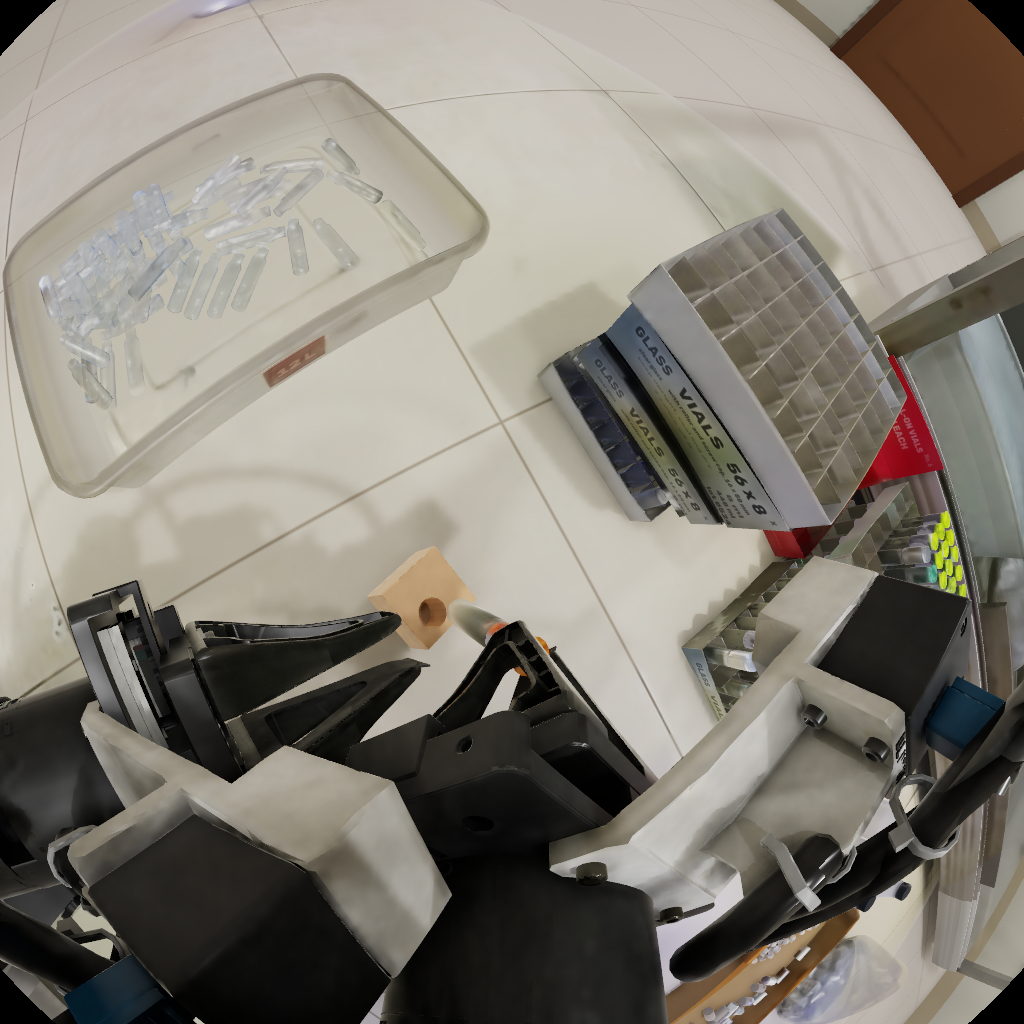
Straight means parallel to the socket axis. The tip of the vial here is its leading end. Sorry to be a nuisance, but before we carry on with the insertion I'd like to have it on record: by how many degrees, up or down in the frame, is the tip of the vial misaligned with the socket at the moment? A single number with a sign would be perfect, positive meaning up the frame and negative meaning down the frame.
+13°
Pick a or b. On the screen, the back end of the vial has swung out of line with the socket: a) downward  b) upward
a
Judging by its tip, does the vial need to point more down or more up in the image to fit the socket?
down
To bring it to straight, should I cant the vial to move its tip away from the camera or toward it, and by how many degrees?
Tip toward the camera, 10°
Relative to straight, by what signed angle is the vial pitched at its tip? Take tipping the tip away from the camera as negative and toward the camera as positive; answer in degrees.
-10°
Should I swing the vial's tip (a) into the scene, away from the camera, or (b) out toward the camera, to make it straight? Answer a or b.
b
